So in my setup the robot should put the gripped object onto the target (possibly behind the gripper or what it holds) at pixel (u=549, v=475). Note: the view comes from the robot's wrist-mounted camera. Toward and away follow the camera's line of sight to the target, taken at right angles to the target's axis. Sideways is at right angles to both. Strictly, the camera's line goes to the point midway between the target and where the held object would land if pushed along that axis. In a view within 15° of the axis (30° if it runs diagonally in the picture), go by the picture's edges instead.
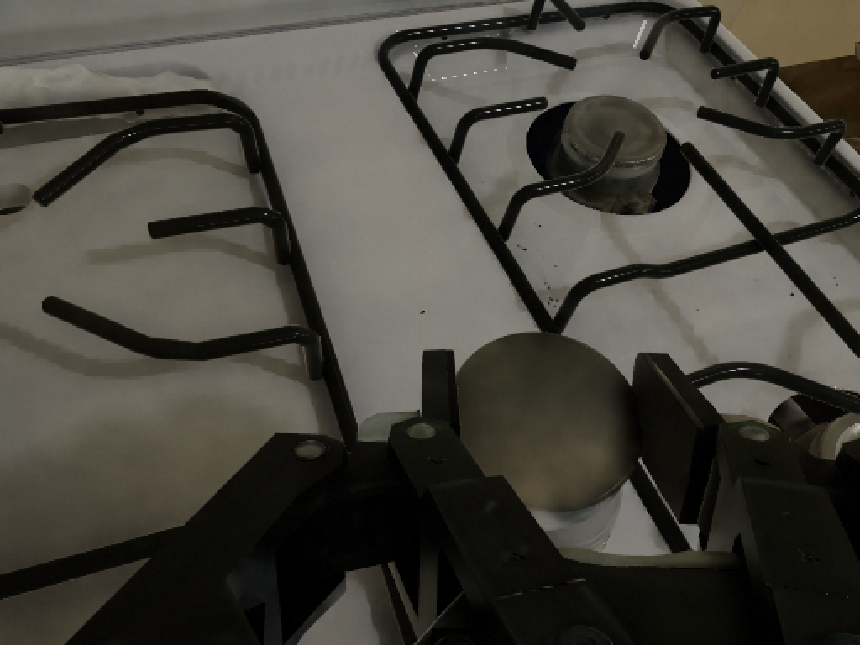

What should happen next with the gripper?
Swing the gripped object's tail end 5.2° to the far side, pivoting on its bottom. Move the gripped object 7.3 mm right. Then guide it straight on.
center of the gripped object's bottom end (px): [535, 438]
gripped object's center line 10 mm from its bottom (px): [542, 421]
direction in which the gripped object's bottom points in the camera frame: [-0.05, 0.54, 0.84]
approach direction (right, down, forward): [-0.12, 0.59, 0.80]
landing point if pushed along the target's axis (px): [524, 459]
